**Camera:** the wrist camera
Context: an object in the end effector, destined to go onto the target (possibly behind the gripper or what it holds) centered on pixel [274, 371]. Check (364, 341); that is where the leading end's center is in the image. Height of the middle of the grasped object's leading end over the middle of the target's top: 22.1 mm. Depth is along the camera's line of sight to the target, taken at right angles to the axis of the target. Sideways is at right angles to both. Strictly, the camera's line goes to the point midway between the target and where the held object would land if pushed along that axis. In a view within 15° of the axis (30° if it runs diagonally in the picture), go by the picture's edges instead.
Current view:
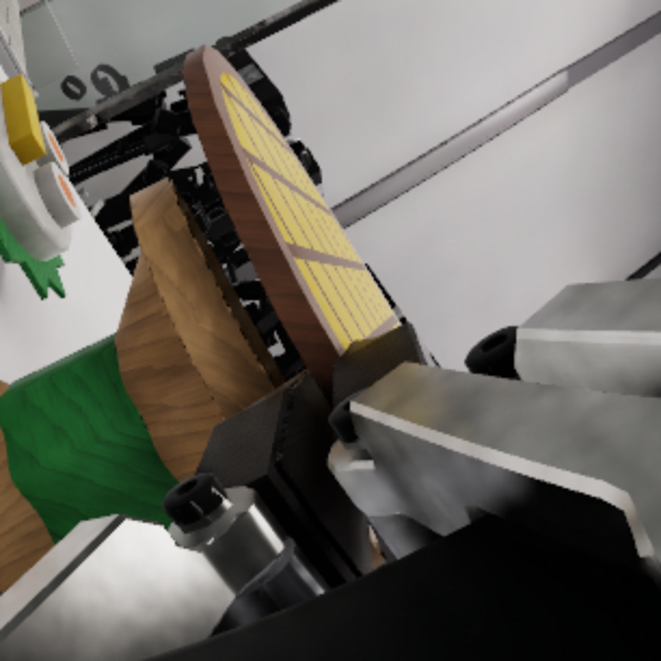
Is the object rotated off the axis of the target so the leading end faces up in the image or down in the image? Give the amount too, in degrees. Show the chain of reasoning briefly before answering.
Leading end at (364, 341)
10 mm back along its center line: (399, 321)
If it were straight, that would be at (399, 321)
The difference has a component of 0.0 px up in the image
At about 4.04 px/mm, that's 0.0 / 4.04 = 0.0 mm
Its back end leans asin(0.0 / 10) = 0° that way
=> 0°
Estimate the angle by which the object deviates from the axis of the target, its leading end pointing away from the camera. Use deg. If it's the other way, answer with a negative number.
11
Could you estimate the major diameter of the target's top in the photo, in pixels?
435 px
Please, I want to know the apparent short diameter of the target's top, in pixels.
17 px
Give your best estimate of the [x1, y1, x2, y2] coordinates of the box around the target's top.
[169, 179, 386, 556]
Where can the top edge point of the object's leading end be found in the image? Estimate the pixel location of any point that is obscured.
(212, 70)
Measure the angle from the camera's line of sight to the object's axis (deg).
84°
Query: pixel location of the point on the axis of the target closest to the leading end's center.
(359, 324)
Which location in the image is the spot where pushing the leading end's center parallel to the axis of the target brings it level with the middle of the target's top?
(284, 385)
